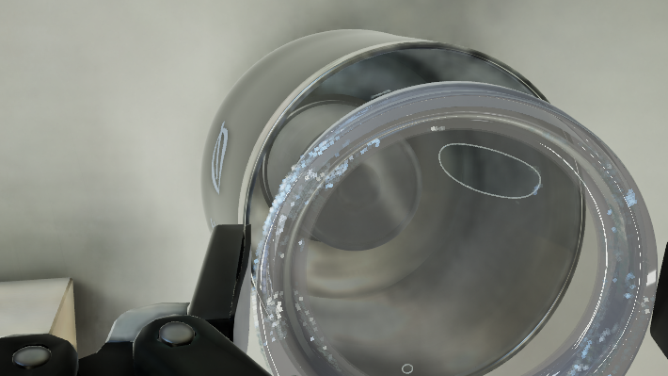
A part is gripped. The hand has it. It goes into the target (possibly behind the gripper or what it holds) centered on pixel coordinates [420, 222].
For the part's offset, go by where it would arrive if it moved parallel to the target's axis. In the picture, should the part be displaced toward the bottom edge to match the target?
No

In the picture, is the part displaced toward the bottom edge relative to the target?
Yes

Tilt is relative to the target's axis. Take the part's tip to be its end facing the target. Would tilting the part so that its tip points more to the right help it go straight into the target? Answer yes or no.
no

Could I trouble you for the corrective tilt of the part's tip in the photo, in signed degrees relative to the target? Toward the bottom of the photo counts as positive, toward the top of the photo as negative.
+11°

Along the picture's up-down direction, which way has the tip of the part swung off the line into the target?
Upward

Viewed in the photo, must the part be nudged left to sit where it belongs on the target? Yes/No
Yes

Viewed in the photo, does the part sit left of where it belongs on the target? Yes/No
No
